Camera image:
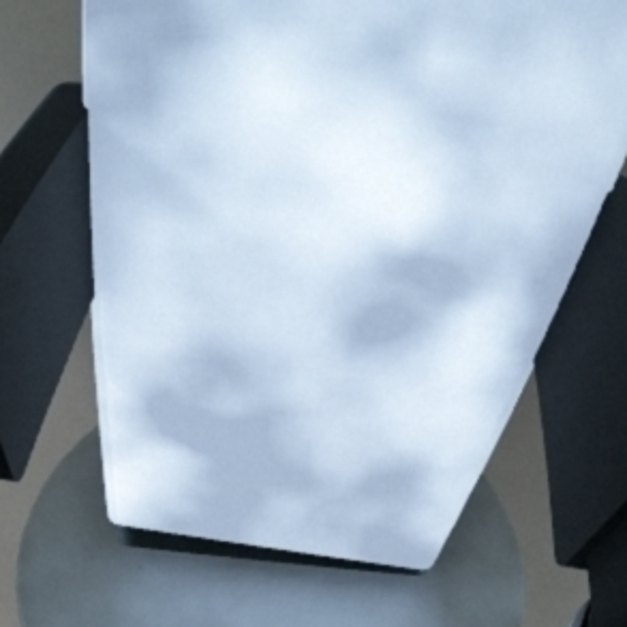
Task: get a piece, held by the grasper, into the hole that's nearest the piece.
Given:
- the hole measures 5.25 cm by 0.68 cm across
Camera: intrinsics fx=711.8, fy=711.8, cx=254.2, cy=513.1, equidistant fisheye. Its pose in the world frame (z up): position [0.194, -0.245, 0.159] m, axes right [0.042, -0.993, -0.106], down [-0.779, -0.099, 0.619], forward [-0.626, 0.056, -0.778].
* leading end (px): (271, 537)
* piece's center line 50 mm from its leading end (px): (328, 263)
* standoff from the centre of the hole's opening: 4.8 mm
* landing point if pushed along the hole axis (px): (270, 553)
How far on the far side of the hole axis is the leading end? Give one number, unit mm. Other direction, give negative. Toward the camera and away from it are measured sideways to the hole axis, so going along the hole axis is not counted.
-1.9
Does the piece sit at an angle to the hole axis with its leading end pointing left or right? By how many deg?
left, 5 deg
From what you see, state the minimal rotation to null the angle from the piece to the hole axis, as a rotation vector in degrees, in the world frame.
[-1, -2, 5]
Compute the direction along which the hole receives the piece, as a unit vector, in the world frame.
[-0.97, 0.00, -0.26]
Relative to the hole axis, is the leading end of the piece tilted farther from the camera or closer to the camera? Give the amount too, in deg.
closer, 1 deg
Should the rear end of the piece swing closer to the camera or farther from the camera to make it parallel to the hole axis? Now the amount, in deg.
closer, 1 deg
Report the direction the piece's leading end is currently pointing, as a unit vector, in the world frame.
[-0.97, 0.09, -0.23]
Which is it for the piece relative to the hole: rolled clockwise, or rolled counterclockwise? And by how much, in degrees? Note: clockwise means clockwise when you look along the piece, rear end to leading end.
0 deg
